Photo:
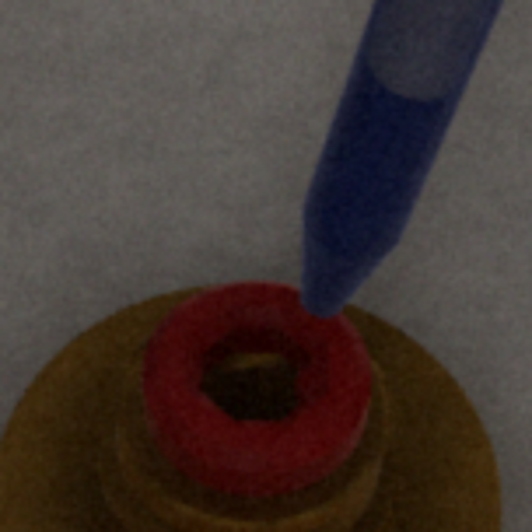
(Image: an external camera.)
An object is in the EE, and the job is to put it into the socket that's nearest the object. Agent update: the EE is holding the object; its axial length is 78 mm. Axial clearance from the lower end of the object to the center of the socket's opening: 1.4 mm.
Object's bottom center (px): (320, 300)
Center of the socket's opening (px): (257, 364)
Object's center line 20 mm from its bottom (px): (384, 138)
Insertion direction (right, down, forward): [-0.03, 0.51, 0.86]
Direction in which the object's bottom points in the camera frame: [-0.18, 0.48, 0.86]
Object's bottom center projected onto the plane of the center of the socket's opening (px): (319, 311)
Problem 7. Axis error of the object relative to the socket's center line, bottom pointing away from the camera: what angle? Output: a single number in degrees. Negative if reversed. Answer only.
0.3
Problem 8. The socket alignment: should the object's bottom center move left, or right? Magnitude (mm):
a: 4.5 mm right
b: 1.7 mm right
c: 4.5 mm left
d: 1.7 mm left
c
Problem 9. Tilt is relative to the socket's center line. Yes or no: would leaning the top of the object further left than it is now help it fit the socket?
yes
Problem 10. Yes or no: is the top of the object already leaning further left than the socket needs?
no
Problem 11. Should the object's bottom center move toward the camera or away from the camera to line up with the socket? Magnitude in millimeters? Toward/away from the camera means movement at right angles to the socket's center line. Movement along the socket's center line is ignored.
5.6 mm toward
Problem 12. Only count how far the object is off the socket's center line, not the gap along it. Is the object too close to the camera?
No.
